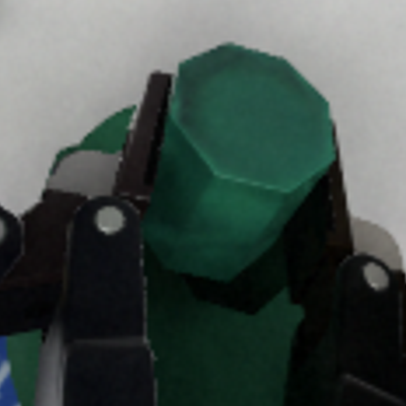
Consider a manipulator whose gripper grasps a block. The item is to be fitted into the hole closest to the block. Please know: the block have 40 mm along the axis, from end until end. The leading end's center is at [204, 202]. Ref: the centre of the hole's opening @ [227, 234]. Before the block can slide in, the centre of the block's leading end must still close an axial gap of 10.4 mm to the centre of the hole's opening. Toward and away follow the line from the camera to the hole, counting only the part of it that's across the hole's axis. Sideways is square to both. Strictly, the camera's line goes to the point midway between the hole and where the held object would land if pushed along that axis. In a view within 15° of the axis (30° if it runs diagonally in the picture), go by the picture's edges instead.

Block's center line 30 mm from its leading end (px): [240, 132]
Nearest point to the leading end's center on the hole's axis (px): [244, 212]
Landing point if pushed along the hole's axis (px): [187, 225]
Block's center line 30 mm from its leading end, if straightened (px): [257, 128]

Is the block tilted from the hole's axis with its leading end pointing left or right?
Right

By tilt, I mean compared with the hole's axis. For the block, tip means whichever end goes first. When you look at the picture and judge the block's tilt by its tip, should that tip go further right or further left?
The tip should go further left.

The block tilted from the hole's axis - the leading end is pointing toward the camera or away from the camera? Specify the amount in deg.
Away, 8°

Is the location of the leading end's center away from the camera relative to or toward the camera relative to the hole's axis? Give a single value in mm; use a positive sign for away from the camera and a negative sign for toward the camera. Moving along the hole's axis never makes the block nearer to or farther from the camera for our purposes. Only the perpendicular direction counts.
-6.6

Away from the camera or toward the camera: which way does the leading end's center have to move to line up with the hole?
Away
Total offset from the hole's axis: 11.9 mm
